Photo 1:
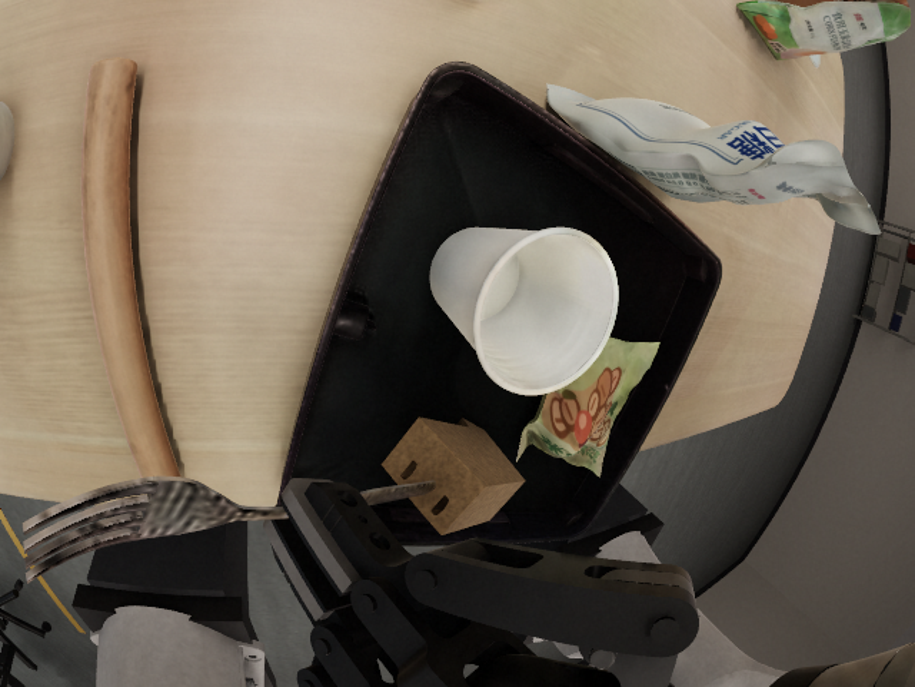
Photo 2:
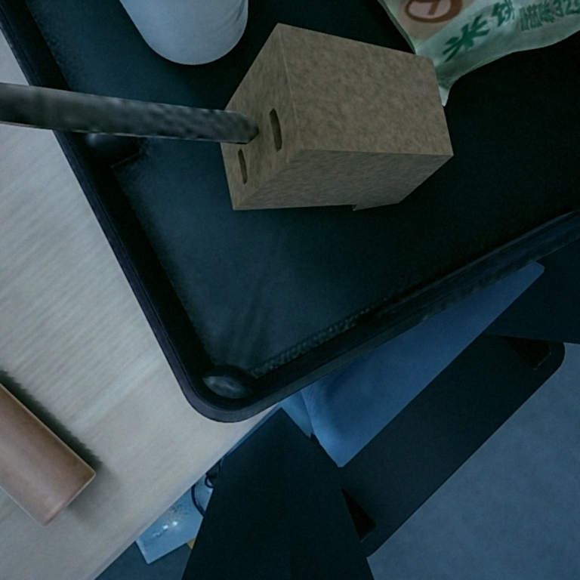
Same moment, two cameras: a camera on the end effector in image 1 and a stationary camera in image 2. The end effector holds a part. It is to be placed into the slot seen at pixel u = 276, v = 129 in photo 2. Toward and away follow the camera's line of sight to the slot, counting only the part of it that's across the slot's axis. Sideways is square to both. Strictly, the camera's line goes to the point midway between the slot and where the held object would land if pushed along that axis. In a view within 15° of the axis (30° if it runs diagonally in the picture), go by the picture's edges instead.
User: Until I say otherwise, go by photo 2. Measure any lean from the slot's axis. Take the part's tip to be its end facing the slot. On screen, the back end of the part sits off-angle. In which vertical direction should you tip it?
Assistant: Down
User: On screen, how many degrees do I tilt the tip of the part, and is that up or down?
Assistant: 2°, up
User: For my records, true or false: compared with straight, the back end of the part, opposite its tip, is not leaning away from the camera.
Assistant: True
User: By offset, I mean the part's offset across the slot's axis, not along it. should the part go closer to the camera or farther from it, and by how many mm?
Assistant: closer to the camera, 10 mm
